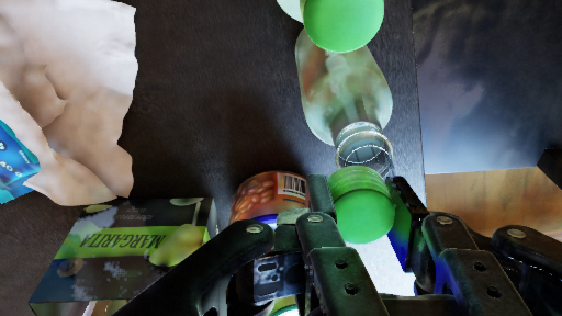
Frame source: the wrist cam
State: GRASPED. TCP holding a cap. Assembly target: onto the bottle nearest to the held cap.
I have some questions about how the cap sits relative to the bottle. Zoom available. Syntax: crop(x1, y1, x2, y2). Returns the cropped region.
crop(290, 150, 420, 280)
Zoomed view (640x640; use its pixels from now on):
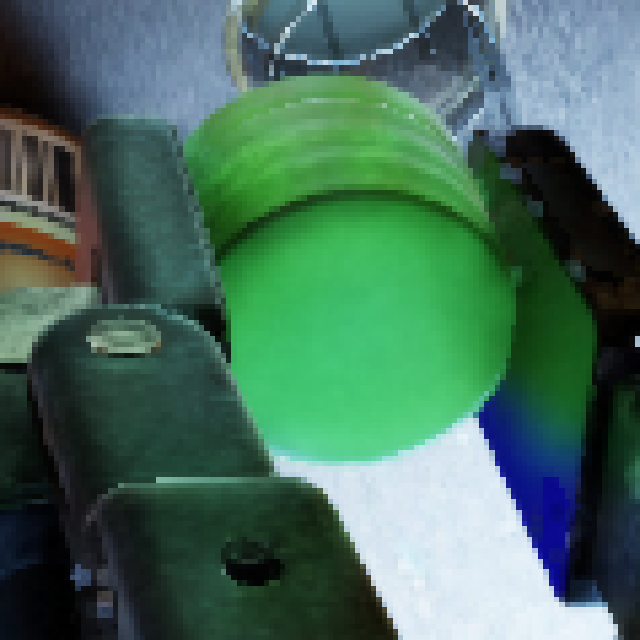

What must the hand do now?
Tilt the cap's tail end 7.1 degrees to the far side, pivoting on its leading end. Move the cap 8.6 mm right. Then push it straight on.

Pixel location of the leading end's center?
(313, 210)

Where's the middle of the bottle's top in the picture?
(405, 151)

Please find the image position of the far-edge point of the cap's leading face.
(352, 333)

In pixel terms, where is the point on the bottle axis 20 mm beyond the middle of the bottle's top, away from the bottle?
(459, 313)

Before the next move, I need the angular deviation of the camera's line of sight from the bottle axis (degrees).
39.3

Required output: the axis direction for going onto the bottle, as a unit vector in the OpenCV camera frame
[-0.02, -0.56, 0.83]

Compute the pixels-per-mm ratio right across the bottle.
12.2

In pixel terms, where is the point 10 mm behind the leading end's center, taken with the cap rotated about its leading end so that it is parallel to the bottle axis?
(334, 291)

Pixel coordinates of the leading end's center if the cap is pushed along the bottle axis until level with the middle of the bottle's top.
(304, 176)
